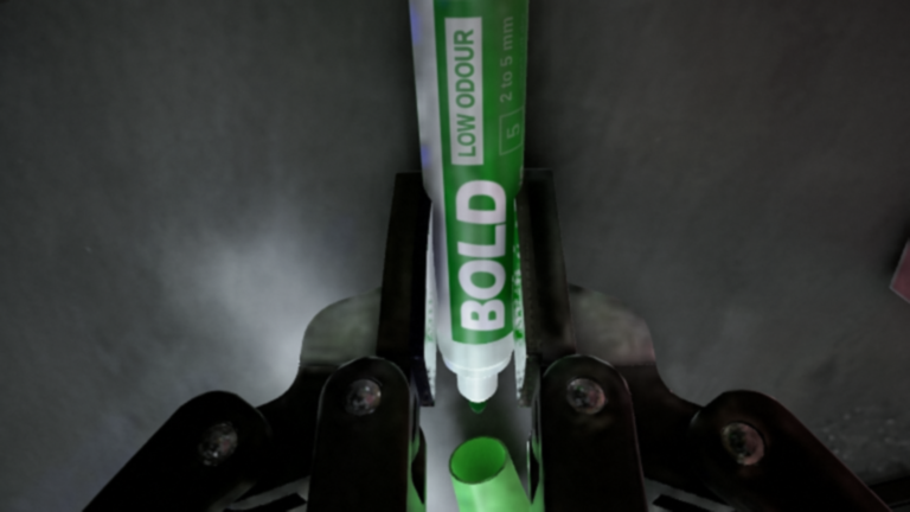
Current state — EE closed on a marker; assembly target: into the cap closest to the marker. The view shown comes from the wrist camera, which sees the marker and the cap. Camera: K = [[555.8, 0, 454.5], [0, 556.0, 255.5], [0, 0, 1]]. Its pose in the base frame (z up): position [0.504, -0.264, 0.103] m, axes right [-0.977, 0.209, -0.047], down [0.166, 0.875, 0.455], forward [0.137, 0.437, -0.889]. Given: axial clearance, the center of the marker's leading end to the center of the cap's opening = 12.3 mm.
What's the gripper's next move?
Tilt the marker's tail end 11° left and 10° away from the camera, pivoting on its leading end. Move the marker 3.6 mm left and 2.3 mm toward the camera. Then slide it straight in.
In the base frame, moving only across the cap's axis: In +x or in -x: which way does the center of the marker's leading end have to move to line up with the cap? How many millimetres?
+x, 3.0 mm
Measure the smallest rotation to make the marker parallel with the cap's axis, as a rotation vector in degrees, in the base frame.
[7, 0, 13]
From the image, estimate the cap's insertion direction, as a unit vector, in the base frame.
[-0.05, 1.00, 0.00]
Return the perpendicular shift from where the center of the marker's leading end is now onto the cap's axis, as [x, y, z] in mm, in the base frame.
[3.0, 0.1, 3.1]
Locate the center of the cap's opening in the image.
[478, 458]
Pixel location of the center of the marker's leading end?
[478, 411]
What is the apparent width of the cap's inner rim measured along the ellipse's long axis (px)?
56 px
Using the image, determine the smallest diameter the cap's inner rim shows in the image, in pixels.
42 px
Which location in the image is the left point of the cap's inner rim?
[451, 468]
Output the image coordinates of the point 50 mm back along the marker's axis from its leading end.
[474, 235]
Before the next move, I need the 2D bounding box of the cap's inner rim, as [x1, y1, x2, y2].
[451, 437, 505, 481]
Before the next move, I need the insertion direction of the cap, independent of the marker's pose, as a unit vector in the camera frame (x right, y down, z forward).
[0.25, 0.87, 0.43]
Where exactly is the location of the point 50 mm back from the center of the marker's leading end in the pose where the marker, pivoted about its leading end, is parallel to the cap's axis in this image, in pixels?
[419, 227]
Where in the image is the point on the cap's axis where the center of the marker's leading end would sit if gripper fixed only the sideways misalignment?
[465, 422]
